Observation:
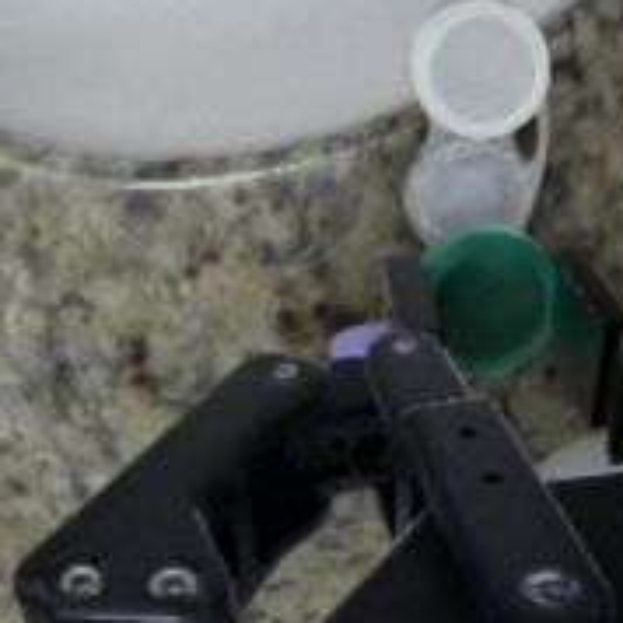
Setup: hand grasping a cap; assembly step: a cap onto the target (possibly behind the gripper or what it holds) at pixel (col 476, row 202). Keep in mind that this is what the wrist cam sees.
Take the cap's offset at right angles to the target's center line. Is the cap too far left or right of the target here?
left
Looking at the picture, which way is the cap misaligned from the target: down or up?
Down
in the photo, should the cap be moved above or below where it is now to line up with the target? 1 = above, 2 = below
1
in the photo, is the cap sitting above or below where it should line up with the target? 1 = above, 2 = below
2
